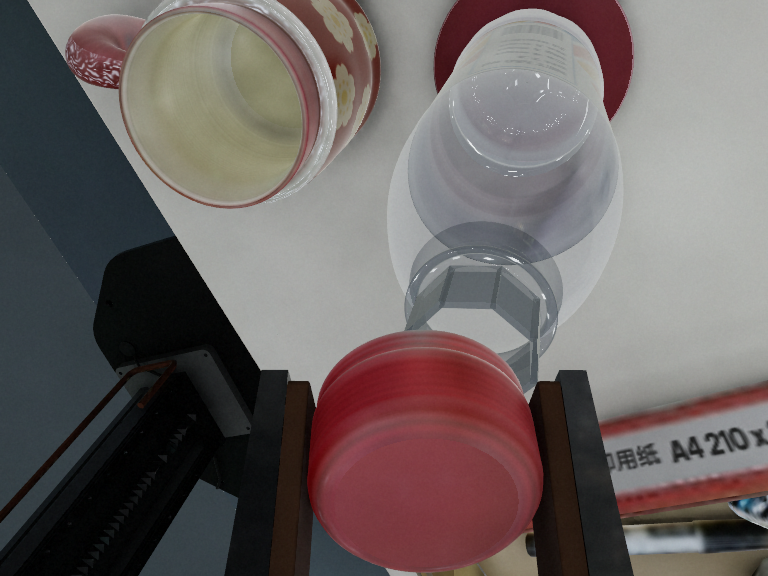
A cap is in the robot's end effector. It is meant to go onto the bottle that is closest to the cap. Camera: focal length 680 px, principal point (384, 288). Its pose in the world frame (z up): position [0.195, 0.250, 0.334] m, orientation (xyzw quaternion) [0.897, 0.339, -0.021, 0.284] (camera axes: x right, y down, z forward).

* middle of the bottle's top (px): (469, 359)
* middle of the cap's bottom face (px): (420, 413)
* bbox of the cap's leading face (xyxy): [317, 327, 524, 486]
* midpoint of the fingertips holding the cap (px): (421, 401)
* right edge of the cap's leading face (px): (521, 425)
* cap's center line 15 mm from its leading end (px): (424, 488)
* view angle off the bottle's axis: 36°
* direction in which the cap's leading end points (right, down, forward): [0.01, -0.51, 0.86]
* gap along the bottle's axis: 26.4 mm
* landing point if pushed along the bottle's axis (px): (446, 321)
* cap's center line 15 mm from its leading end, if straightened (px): (399, 485)
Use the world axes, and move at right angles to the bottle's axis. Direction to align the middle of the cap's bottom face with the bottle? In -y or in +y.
-y
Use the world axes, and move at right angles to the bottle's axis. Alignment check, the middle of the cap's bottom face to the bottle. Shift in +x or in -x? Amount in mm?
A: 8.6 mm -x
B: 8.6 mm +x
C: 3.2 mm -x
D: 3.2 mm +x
B
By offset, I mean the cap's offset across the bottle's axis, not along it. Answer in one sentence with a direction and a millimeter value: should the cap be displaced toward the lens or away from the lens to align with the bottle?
It should be displaced 7.1 mm away from the lens.
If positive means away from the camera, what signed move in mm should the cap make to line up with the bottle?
+7.1 mm
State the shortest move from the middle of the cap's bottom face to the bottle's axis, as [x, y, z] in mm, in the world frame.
[8.6, -3.3, 0.0]
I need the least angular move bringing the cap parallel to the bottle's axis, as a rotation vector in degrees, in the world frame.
[8, -10, 0]
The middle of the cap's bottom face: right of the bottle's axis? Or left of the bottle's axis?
left
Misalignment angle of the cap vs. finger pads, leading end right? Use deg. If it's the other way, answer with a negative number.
0
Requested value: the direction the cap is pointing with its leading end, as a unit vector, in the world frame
[-0.18, -0.13, -0.98]
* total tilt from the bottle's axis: 13°
